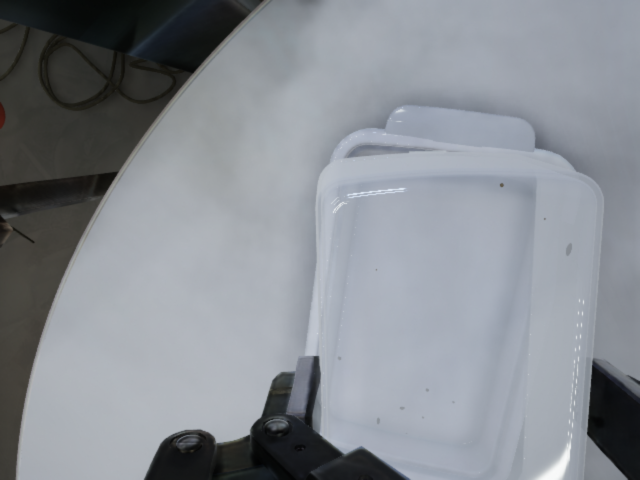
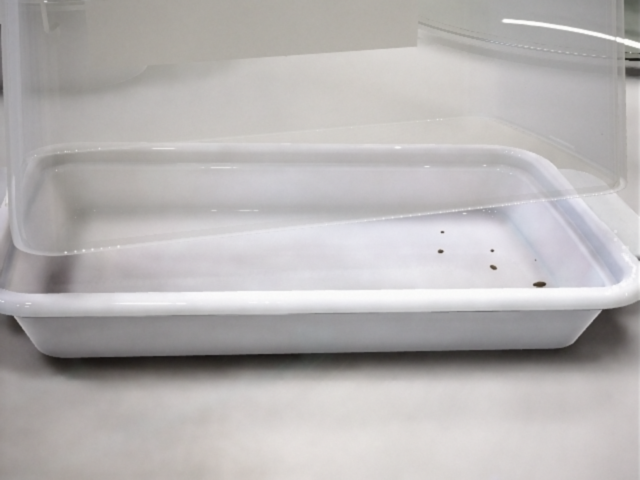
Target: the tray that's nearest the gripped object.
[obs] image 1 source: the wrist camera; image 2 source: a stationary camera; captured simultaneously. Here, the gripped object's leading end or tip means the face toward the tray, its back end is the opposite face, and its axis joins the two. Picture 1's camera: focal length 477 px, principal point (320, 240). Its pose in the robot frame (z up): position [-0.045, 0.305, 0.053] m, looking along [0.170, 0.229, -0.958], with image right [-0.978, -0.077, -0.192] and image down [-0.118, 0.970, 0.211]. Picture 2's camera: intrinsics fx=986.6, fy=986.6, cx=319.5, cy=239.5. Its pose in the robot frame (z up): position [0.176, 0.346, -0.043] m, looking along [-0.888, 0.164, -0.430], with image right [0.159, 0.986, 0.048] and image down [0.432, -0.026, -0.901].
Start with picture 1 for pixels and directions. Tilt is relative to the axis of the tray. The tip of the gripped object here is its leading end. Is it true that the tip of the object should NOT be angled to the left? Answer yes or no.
yes

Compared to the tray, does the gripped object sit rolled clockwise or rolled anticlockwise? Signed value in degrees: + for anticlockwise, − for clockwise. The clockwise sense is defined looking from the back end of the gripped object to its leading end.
9

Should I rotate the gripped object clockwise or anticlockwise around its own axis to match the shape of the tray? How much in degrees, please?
clockwise, 9°

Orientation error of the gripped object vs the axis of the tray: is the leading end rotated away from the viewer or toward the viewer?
away

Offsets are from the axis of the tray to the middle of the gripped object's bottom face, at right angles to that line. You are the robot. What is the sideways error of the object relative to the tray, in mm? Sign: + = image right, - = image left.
+0.8 mm

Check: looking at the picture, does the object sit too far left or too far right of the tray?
Too far right

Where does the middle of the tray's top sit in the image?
(422, 324)

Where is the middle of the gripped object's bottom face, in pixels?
(425, 332)

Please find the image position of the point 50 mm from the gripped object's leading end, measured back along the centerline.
(447, 390)

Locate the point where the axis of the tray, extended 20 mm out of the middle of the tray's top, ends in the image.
(423, 343)

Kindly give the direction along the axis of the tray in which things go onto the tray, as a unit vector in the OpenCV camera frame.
[0.19, -0.21, 0.96]

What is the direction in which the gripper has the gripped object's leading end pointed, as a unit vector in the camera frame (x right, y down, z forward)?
[0.08, -0.17, 0.98]

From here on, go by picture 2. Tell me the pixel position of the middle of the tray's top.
(305, 207)

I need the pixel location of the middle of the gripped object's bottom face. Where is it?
(305, 172)

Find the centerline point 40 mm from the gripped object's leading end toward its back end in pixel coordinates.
(300, 15)

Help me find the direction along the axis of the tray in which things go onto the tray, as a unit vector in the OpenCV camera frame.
[-0.05, 0.90, 0.43]

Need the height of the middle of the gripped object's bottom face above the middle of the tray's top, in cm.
0.95 cm

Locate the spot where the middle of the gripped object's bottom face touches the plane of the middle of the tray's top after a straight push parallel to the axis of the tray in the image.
(303, 206)

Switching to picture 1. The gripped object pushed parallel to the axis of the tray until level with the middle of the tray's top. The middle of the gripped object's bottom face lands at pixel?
(424, 323)

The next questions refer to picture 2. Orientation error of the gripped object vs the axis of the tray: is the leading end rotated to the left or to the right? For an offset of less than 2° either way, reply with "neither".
right

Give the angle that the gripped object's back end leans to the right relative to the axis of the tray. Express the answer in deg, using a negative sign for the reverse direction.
-4
